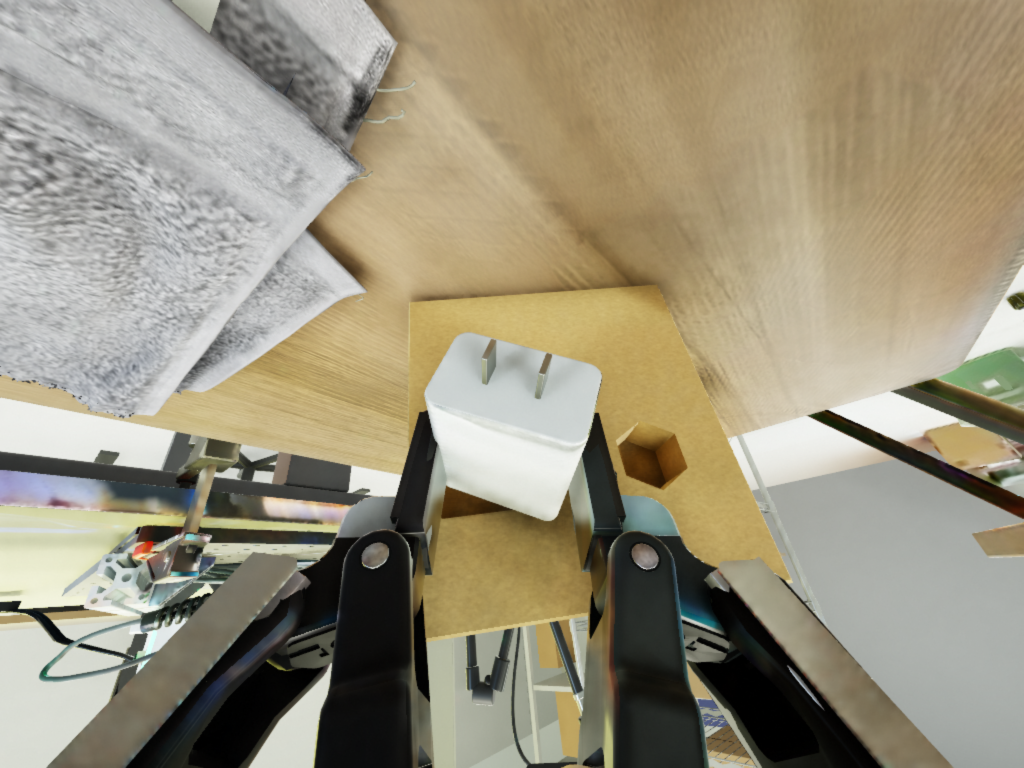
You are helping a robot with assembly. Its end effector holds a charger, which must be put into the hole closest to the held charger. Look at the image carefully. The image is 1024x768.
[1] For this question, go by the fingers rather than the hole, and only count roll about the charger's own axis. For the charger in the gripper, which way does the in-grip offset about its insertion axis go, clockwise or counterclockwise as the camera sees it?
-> clockwise
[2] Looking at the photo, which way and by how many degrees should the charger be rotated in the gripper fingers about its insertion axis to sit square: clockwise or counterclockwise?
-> counterclockwise, 18°
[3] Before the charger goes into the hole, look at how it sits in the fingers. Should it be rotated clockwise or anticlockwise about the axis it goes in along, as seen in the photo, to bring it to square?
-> It should be rotated anticlockwise.
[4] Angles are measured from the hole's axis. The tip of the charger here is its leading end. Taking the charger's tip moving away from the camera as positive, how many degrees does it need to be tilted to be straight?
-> 7°
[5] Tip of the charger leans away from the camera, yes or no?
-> No
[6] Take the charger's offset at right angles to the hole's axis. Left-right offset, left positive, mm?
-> -5.9 mm
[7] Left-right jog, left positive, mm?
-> 5.9 mm
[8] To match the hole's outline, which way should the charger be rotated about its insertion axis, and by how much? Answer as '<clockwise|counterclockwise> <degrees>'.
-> counterclockwise 27
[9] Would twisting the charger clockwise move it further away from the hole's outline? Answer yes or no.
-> Yes
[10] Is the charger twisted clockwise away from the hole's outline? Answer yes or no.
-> Yes
